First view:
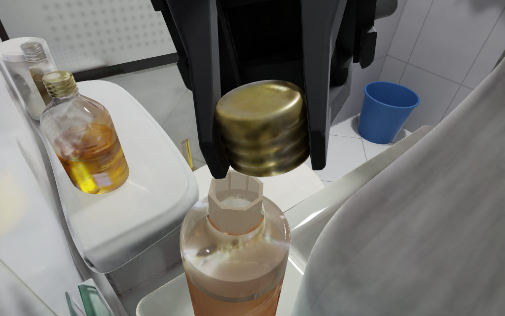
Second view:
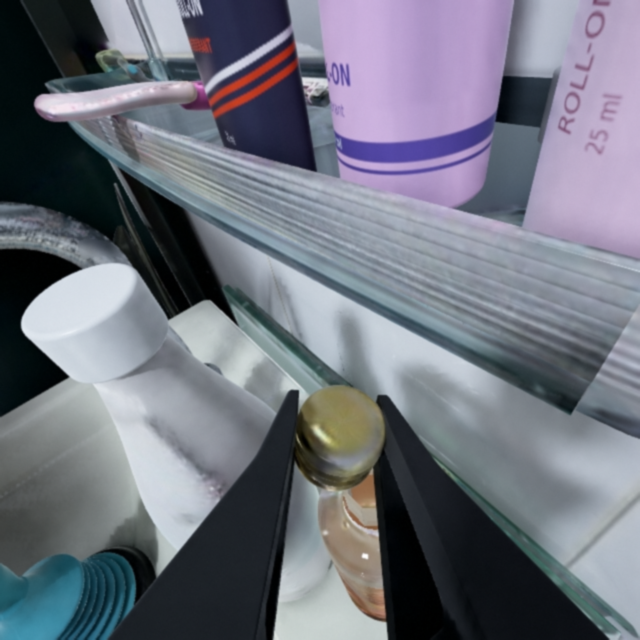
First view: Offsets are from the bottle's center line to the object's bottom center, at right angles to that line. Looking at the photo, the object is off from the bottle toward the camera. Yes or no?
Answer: Yes
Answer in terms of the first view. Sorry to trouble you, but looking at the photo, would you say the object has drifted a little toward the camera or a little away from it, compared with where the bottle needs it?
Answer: toward
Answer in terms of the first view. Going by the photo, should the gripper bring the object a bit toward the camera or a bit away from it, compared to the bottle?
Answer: A bit away from the camera, 3 mm.
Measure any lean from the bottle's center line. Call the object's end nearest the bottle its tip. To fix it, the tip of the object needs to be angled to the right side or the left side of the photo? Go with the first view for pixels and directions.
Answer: It needs to be angled to the left side.
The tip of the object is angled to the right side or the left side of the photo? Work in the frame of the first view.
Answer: It is angled to the right side.
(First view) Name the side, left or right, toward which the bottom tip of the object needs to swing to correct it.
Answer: left
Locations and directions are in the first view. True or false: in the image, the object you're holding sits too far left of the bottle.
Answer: False
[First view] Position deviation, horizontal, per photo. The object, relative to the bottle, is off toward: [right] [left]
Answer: Right
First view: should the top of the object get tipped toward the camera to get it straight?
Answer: yes
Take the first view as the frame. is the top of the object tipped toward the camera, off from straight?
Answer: no
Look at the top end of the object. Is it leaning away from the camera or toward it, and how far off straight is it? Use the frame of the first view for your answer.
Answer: Away from the camera, 4.5 degrees
